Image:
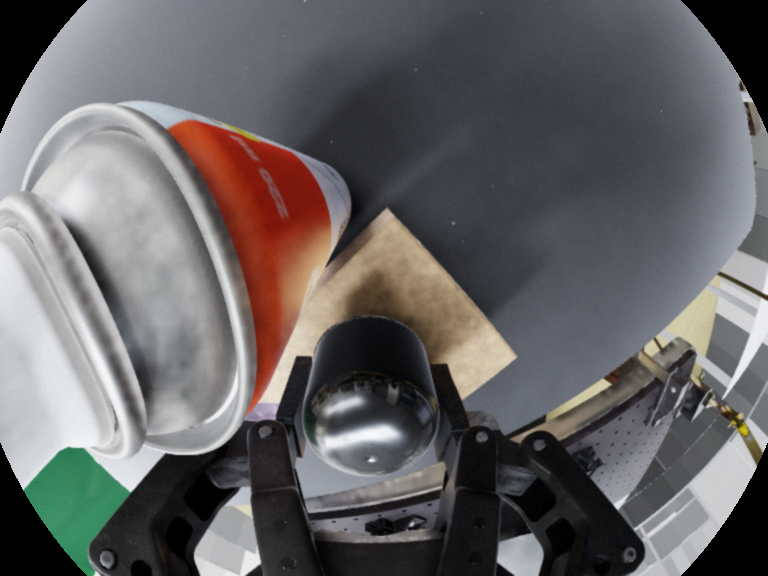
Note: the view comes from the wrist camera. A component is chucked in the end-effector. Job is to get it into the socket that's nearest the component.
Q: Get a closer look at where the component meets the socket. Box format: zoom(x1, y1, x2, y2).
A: zoom(270, 210, 550, 490)
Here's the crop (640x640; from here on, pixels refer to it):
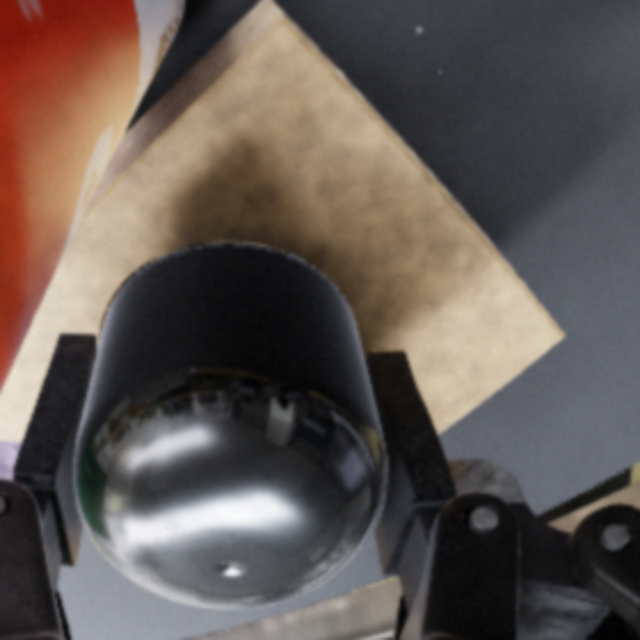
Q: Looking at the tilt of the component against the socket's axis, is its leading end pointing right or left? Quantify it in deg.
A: 1 deg right
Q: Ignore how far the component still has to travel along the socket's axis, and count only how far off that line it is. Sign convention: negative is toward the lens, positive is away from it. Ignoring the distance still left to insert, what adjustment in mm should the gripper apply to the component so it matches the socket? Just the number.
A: 3.9
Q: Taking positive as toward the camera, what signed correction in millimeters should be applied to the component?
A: -3.9 mm
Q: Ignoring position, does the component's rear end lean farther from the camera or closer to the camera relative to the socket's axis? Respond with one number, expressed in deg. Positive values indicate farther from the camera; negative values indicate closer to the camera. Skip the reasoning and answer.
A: 1
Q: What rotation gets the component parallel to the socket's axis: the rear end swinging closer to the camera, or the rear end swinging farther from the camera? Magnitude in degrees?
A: 1 deg closer
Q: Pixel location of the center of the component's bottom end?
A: (229,354)
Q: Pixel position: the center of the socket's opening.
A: (226,354)
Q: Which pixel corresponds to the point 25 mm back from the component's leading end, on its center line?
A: (229,440)
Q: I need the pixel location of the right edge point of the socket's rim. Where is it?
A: (352,351)
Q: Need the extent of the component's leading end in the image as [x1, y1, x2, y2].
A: [102, 241, 357, 444]
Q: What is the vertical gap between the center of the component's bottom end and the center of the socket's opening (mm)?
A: 5.3
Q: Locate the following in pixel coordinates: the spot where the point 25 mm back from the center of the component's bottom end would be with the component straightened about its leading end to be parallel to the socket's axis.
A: (231,438)
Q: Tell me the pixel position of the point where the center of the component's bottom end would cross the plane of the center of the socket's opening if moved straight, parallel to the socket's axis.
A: (229,340)
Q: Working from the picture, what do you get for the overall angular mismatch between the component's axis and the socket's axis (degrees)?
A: 2
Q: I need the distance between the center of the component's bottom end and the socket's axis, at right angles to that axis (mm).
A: 4.0
